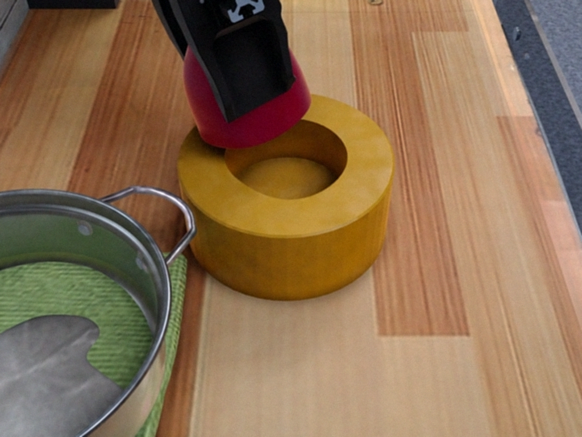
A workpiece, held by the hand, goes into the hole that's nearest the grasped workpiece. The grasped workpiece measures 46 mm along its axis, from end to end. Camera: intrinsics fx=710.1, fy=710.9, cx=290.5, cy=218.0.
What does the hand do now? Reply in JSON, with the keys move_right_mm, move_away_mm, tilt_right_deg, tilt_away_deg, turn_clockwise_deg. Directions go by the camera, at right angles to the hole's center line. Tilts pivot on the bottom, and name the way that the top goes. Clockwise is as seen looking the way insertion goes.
{"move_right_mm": 10.3, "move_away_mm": -13.0, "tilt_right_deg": 18, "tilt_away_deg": -11, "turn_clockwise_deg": 0}

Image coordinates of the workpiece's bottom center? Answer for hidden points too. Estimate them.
[255, 116]

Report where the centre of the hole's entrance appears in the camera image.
[285, 156]

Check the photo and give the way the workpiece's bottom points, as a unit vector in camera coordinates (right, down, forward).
[0.31, 0.76, 0.57]

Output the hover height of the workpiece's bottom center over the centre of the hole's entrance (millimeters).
7.5 mm

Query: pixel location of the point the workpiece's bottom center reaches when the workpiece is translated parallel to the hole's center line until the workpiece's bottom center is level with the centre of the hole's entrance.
[256, 133]
